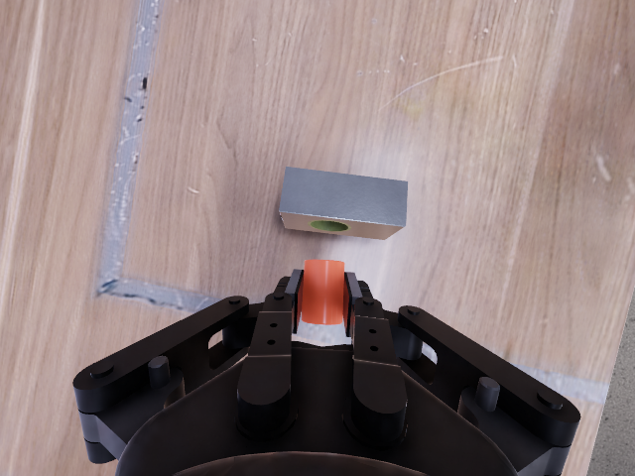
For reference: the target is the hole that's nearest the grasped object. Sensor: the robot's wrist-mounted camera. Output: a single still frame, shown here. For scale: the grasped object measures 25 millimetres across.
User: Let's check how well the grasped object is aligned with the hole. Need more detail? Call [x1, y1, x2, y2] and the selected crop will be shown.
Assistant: [230, 120, 440, 330]
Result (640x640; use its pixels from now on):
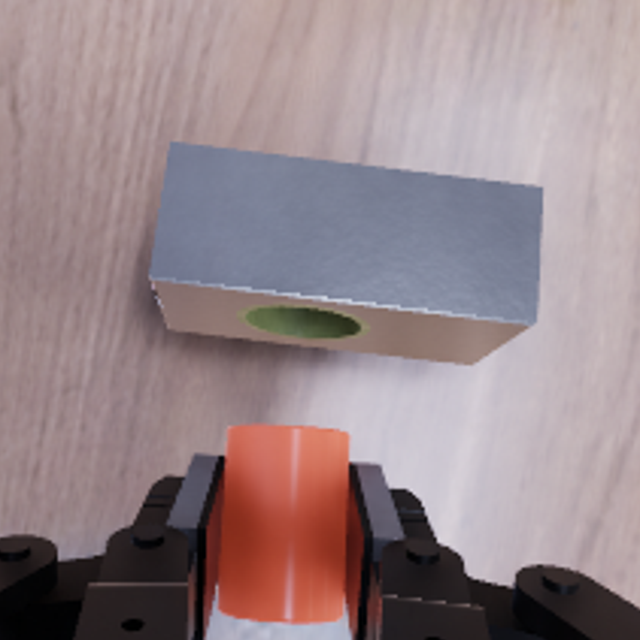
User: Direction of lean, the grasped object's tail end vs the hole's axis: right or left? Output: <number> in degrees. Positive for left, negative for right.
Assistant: -4
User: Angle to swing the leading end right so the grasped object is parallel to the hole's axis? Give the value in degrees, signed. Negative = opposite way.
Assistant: 4
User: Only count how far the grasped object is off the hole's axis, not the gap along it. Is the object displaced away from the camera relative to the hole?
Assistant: No
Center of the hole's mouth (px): (303, 323)
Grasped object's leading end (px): (288, 431)
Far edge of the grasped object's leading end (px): (287, 436)
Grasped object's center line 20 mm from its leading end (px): (284, 531)
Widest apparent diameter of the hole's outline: 116 px
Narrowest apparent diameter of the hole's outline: 30 px
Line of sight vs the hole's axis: 75 deg
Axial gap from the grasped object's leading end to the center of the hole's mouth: 26.5 mm
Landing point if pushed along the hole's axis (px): (302, 306)
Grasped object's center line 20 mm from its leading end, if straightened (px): (277, 531)
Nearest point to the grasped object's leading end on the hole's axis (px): (290, 438)
